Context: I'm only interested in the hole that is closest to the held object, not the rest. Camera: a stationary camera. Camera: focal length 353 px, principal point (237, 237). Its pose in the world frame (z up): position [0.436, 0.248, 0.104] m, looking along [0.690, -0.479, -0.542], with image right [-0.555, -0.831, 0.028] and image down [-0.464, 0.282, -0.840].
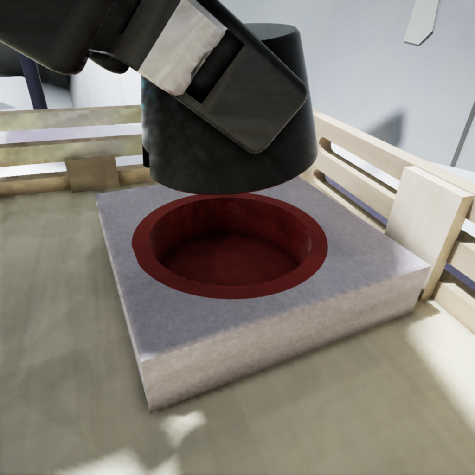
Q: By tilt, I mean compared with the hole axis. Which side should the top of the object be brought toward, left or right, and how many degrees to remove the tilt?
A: Right, 6°
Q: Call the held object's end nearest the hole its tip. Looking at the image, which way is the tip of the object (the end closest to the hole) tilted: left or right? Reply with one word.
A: right
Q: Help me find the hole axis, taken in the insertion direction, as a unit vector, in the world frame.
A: [0.00, 0.00, -1.00]
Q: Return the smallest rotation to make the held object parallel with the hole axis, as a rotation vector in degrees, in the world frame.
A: [7, 0, 0]
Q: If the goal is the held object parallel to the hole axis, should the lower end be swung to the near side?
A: Yes
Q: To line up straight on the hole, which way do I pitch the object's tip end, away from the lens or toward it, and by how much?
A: Toward the lens, 4°
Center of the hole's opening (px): (230, 233)
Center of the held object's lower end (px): (230, 153)
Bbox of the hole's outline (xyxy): [148, 197, 311, 285]
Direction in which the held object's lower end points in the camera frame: [0.07, 0.80, 0.60]
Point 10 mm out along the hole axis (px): (230, 212)
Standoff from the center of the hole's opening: 34.4 mm
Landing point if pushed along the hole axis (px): (228, 233)
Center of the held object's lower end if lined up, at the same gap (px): (232, 153)
